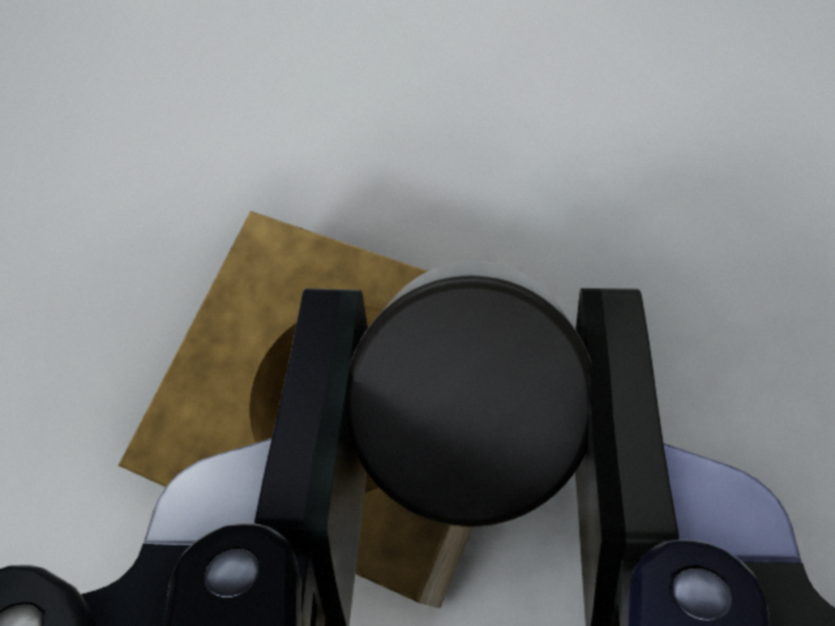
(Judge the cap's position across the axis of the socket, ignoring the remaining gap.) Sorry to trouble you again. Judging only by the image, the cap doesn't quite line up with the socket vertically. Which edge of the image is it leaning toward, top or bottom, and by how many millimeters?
Top, 0.7 mm
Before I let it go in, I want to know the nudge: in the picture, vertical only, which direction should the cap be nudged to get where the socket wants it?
Down
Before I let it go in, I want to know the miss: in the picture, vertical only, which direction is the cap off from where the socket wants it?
Up
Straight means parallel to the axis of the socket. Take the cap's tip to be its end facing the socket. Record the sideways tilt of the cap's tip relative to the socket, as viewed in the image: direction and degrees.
Left, 4°
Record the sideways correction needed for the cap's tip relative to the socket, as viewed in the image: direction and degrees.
Right, 4°
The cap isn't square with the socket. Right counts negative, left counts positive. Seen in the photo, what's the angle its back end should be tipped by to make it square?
4°
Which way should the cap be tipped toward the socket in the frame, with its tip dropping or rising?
dropping
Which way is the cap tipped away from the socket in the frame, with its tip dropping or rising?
rising
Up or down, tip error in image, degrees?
Up 26°
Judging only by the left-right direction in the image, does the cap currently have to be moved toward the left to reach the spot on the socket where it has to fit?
Yes
